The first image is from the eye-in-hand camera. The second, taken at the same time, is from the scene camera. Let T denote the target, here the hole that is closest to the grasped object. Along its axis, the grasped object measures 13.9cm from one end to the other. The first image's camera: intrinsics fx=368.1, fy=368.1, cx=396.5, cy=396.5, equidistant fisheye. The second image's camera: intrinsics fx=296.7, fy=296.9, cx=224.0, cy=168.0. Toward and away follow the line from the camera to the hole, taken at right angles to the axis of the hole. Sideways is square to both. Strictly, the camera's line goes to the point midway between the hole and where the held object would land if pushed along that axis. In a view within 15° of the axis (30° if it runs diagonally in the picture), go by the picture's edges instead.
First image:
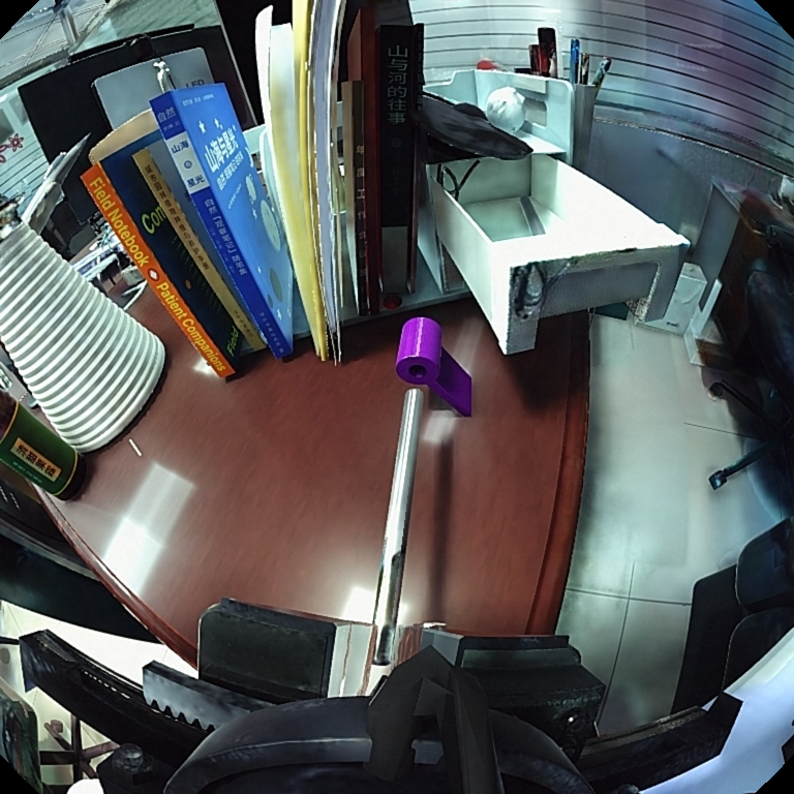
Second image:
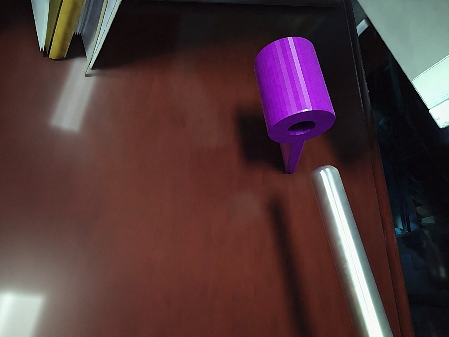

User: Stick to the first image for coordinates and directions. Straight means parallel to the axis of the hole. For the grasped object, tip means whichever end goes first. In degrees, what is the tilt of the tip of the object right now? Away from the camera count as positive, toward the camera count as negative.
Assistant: +1.9°
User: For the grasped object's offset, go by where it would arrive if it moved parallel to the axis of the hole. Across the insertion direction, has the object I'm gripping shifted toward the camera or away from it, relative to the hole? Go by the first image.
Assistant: It has shifted toward the camera.
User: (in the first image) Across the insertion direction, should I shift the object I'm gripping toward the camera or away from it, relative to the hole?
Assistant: I should shift it away from the camera.
